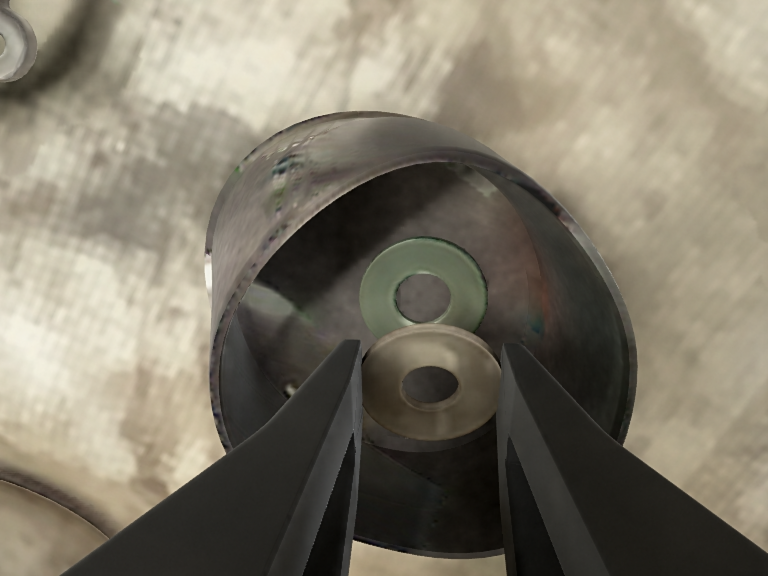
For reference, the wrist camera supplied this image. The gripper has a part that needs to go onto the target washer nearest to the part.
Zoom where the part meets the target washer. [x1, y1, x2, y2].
[240, 110, 610, 480]
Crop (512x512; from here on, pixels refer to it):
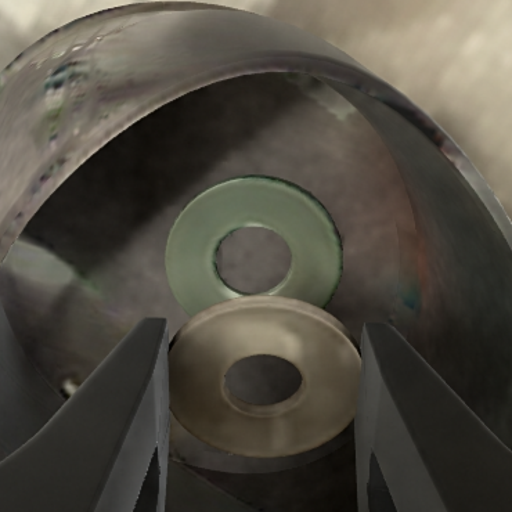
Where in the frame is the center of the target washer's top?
(253, 262)
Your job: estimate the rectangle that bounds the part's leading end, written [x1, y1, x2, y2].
[163, 293, 365, 446]
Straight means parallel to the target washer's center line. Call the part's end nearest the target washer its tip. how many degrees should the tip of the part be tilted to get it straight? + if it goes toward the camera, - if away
-12°
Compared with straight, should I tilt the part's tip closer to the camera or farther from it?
Farther from the camera.
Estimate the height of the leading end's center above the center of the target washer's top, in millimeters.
33.3 mm
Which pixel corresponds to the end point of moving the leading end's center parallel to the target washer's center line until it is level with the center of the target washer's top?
(256, 263)
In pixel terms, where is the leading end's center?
(263, 374)
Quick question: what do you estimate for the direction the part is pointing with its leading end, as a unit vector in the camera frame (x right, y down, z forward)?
[0.05, -0.56, 0.83]
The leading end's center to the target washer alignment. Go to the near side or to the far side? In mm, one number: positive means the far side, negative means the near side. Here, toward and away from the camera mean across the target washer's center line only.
-0.2
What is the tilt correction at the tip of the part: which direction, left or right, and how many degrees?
Left, 2°
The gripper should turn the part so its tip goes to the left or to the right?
So the tip goes to the left.
